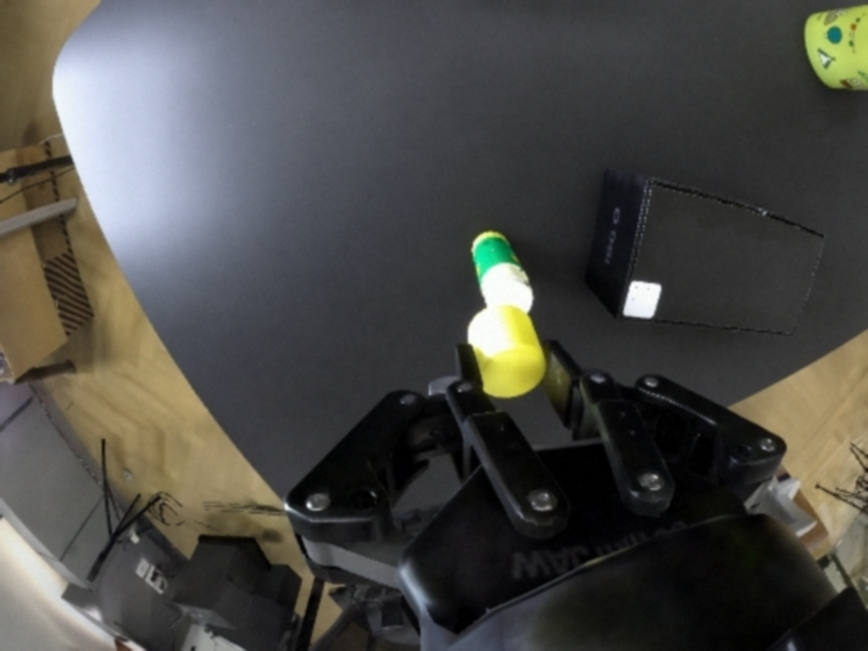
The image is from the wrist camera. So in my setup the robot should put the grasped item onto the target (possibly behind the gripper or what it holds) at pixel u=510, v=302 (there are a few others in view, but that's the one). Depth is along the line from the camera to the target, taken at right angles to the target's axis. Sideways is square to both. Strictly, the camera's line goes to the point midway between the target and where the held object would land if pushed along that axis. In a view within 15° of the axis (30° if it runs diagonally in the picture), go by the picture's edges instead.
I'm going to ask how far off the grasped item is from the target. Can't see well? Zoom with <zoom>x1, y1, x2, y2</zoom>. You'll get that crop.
<zoom>400, 280, 570, 450</zoom>
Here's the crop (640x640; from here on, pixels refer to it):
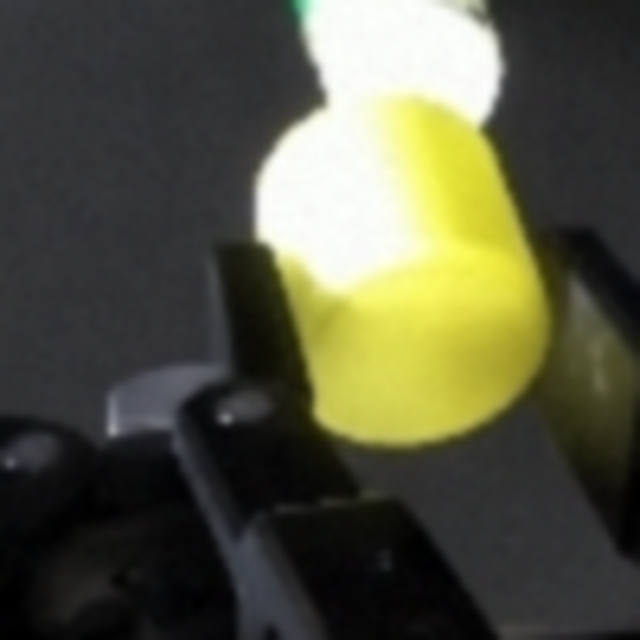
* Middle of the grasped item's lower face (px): (378,196)
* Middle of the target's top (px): (417,84)
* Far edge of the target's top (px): (439,157)
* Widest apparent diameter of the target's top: 169 px
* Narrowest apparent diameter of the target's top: 154 px
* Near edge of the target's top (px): (394,8)
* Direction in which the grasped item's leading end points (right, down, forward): [-0.03, -0.59, 0.81]
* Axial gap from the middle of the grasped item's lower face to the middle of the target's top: 36 mm
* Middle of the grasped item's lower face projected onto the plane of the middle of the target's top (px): (349,85)

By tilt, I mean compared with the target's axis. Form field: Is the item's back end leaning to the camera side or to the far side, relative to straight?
The back end leans 10.3° to the far side.

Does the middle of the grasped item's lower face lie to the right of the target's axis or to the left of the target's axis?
Left

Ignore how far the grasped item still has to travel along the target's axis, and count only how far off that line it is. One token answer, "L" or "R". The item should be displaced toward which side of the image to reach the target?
R
